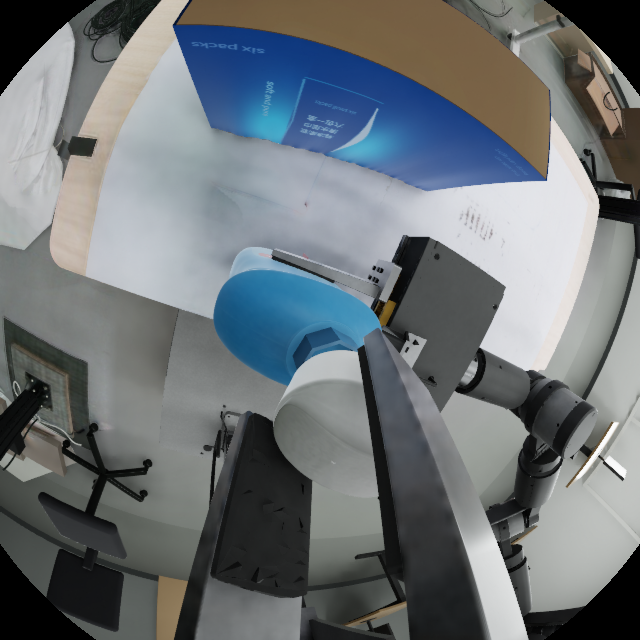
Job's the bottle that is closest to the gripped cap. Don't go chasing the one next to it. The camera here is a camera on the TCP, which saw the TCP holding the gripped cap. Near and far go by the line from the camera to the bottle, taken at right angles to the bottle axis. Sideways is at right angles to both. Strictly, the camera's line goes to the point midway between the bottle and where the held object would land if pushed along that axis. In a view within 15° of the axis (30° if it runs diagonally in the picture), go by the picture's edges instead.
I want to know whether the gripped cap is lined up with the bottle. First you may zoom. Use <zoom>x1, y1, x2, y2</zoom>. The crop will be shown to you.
<zoom>200, 250, 450, 500</zoom>
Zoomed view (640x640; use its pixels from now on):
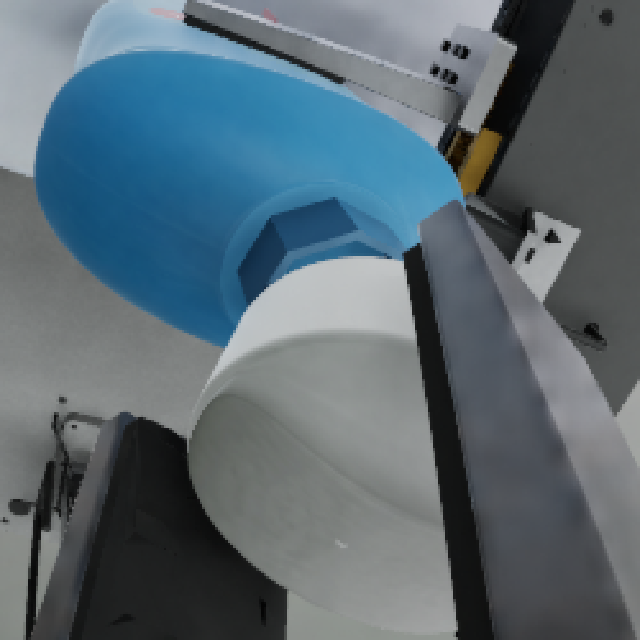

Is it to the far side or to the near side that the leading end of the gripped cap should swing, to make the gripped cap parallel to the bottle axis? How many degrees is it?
10° to the near side

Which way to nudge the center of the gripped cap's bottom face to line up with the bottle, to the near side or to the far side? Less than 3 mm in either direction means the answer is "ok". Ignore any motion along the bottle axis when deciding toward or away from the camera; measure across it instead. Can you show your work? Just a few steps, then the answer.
Leading end at (366, 382), bottle at (340, 314)
Gap along the axis ≈ 22.3 mm
Pushed straight on, it lands at (318, 288)
Its miss has a component of 33.6 px to the near side
Scale that way ≈ 5.84 px/mm
Offset = 33.6 / 5.84 = 5.8 mm
Final answer: Far side

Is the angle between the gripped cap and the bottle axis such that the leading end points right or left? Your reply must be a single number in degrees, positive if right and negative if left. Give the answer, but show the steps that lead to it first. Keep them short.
Leading end at (366, 382)
20 mm back along its center line: (347, 509)
If it were straight, that would be at (431, 507)
The difference has a component of 73.9 px left
At about 11.16 px/mm, that's 73.9 / 11.16 = 6.6 mm
Its rear end leans asin(6.6 / 20) = 19° that way, so its leading end points right
Final answer: 19

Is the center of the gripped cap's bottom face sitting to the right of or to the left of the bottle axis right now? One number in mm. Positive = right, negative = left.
-1.1

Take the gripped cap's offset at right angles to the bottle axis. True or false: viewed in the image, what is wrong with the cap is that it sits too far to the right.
False

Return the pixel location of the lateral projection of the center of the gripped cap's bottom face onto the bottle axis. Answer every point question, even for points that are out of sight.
(391, 409)
